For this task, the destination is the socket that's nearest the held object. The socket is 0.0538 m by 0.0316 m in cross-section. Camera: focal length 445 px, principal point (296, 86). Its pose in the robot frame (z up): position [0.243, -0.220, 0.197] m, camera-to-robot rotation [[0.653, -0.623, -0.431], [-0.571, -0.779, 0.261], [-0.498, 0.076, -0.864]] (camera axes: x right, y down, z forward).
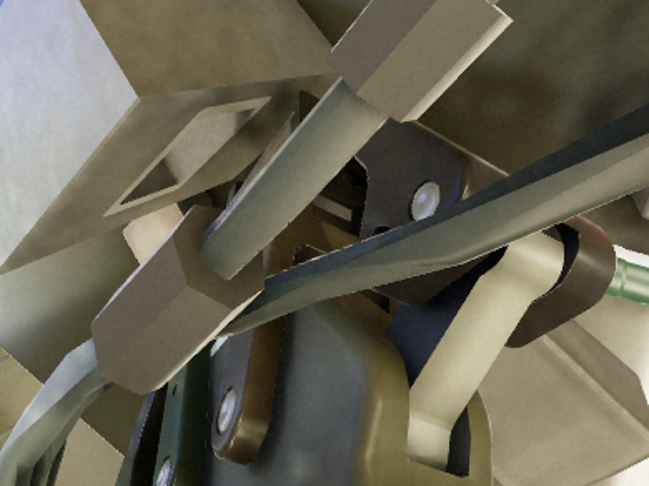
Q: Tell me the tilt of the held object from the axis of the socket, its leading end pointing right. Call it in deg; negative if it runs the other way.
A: -11

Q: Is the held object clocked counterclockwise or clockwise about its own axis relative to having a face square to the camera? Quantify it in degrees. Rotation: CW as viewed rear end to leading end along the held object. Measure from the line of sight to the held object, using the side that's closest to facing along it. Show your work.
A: Across its leading end, its midline runs from (244, 191) to (309, 102)
Square to the camera, that would run from (230, 196) to (317, 103)
So it's rolled about 31° counterclockwise
Answer: 31 degrees counterclockwise

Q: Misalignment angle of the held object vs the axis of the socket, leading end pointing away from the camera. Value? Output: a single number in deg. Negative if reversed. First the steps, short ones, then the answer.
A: If it were straight, the held object would be seen about 80° from end-on
It's seen about 78° from end-on
Its rear end leans 80 - 78 = 2° towards the camera, so its leading end points away from the camera
Answer: 2

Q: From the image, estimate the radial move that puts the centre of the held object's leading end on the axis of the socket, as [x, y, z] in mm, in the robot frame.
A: [-21.0, 0.0, 18.3]

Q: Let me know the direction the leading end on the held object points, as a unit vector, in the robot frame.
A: [-0.18, 0.98, 0.09]
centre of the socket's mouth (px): (188, 156)
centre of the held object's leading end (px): (274, 149)
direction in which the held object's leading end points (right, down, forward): [-0.72, -0.64, 0.26]
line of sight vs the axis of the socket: 75 degrees
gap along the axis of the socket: 15.7 mm
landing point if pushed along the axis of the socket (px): (251, 115)
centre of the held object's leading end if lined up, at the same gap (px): (210, 192)
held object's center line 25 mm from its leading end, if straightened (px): (313, 205)
